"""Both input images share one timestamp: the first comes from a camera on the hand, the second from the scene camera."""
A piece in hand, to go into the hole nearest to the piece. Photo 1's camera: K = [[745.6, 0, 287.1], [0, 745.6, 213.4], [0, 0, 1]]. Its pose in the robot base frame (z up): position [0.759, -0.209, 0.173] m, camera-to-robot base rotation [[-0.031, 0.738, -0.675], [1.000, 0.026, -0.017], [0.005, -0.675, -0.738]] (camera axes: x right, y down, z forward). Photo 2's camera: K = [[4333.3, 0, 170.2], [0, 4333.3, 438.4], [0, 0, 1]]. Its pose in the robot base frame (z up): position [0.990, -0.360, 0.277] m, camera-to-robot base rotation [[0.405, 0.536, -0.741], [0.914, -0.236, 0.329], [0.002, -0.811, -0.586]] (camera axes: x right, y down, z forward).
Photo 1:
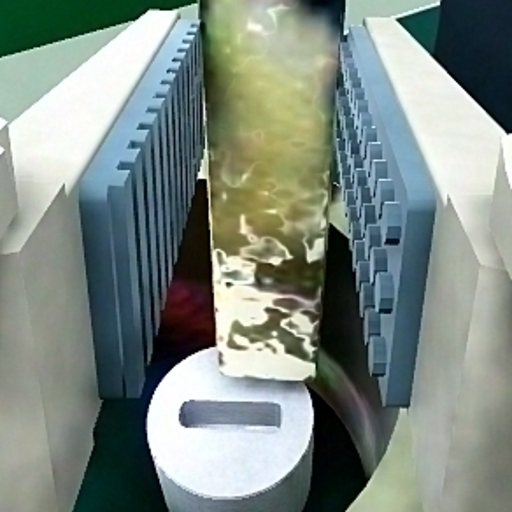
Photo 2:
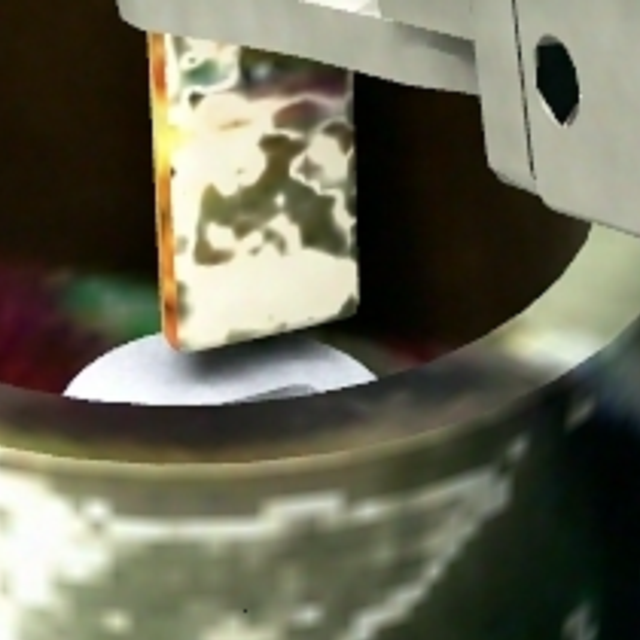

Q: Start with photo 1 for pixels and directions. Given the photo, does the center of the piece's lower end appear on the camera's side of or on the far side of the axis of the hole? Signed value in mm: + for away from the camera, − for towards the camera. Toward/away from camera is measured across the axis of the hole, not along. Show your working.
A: Photo 1: bottom at (267, 372), hole at (230, 415)
Photo 2: bottom at (261, 331), hole at (227, 422)
Let g be the gap along the axis, d the offset away from photo 1's camera, and s the offset to the right in photo 1
s ≈ 7.7 mm
In photo 1 it looks 7.1 mm out along the axis: 0.46 g + 0.88 d - 0.05 s = 7.1
In photo 2 it looks 8.7 mm out along the axis: 0.81 g + 0.49 d + 0.31 s = 8.7
Solving: g = 3.9 mm, d = 6.5 mm
So: 6.5
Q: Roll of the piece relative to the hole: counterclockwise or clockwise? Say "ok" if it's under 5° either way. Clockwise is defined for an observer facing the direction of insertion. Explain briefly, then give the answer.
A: Across its bottom, its midline runs from (219, 369) to (316, 375)
Matched to the hole, that would run from (219, 370) to (316, 374)
So it's rolled about 2° clockwise
So: ok
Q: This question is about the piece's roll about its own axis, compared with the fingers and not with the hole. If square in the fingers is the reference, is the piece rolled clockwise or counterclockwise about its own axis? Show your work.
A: Across its bottom, its midline runs from (219, 369) to (316, 375)
Square in the fingers, that would run from (218, 371) to (316, 373)
So it's rolled about 3° clockwise
So: Clockwise
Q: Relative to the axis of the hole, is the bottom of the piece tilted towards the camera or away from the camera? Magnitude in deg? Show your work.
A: If it were straight, the piece would be seen about 30° from end-on
It's seen about 38° from end-on
Its upper end leans 38 - 30 = 8° away from the camera, so its bottom points towards the camera
So: 8° towards
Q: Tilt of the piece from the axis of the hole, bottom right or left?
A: Left
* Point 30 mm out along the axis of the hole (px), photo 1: (221, 328)
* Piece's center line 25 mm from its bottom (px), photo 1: (268, 282)
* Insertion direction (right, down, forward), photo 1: [-0.01, 0.67, 0.74]
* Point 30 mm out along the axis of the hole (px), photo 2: (230, 150)
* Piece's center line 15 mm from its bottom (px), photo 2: (255, 188)
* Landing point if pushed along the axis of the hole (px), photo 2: (260, 363)
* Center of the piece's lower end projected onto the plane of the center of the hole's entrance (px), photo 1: (268, 382)
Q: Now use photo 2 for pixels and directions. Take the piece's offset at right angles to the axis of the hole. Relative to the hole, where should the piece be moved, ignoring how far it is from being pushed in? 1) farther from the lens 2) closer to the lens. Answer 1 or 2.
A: 2
